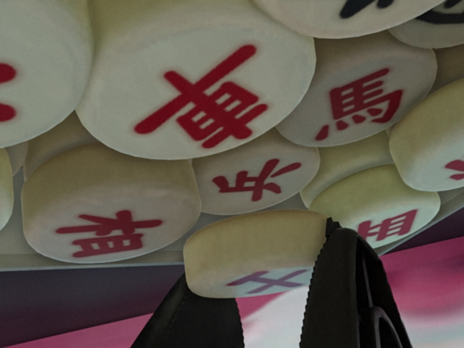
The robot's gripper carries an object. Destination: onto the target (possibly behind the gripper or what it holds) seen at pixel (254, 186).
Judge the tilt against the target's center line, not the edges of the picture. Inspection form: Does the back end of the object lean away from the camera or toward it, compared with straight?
The back end leans 5° away from the camera.
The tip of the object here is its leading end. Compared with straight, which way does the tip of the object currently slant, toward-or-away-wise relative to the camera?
Toward the camera
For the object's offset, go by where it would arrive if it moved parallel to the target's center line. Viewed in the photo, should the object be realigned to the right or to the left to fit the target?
Right
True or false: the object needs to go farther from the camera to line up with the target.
True
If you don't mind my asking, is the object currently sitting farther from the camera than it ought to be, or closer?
closer
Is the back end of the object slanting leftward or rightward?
It slants leftward.
